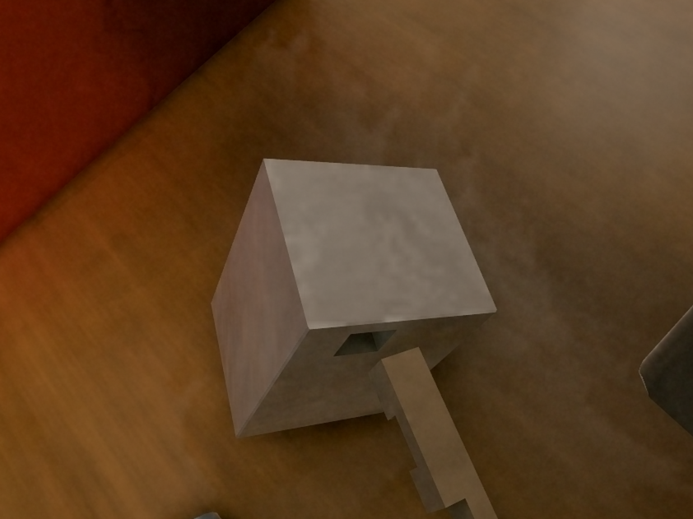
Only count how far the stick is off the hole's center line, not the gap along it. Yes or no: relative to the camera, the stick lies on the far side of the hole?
Yes

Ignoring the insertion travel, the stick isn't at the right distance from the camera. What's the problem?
It's too far from the camera.

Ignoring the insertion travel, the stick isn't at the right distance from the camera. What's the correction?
Bring it closer to the camera.

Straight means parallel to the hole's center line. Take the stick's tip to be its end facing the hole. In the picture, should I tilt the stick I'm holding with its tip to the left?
No

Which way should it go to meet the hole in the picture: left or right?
Left

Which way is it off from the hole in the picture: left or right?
Right

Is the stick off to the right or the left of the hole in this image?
The right

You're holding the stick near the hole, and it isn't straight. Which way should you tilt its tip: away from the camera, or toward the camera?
away
